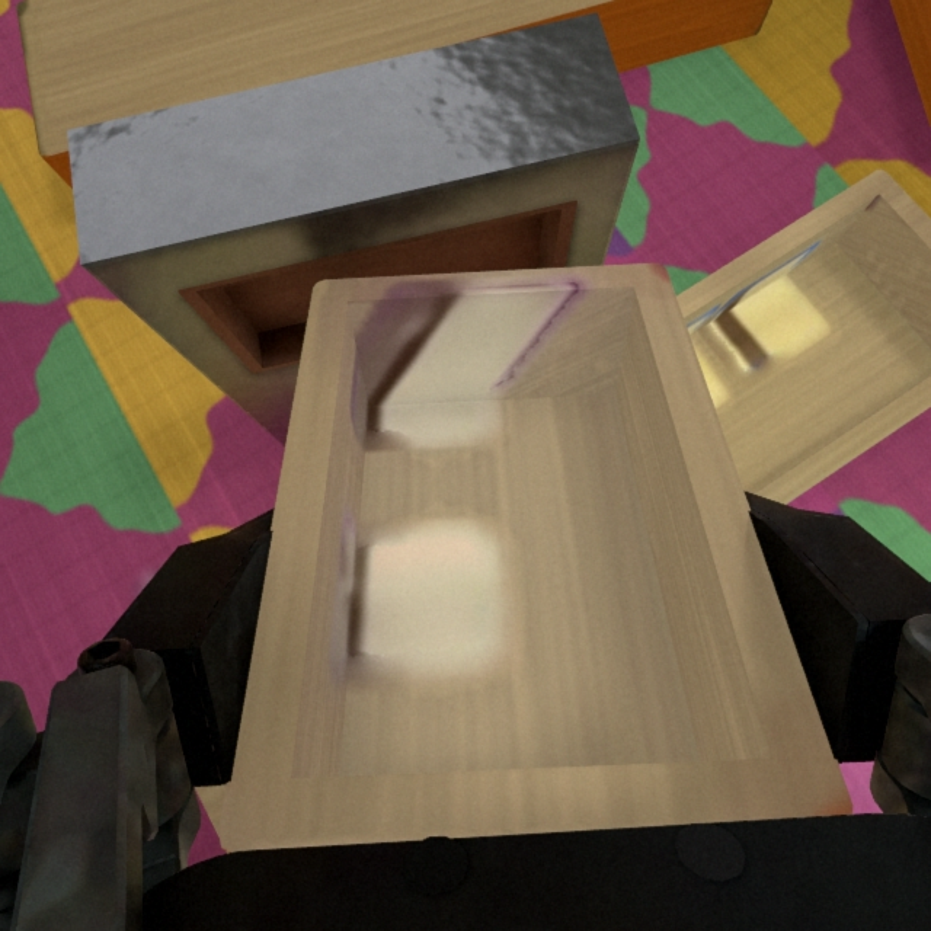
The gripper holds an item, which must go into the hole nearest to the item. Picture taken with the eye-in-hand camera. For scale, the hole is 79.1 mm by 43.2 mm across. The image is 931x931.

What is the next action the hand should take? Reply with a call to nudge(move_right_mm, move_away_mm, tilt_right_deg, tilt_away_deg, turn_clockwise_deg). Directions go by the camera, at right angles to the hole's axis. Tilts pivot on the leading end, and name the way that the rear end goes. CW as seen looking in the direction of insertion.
nudge(-19.9, 0.0, 8, 25, -3)
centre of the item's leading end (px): (489, 340)
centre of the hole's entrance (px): (394, 298)
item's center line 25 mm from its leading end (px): (495, 419)
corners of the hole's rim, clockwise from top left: (195, 291), (561, 208), (546, 303), (262, 368)
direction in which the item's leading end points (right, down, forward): [-0.03, -0.78, 0.62]
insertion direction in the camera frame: [-0.22, -0.94, 0.24]
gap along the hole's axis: 16.4 mm
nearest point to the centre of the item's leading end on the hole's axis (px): (407, 360)
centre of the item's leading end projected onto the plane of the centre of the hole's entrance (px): (474, 278)
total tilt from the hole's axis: 26.3 degrees
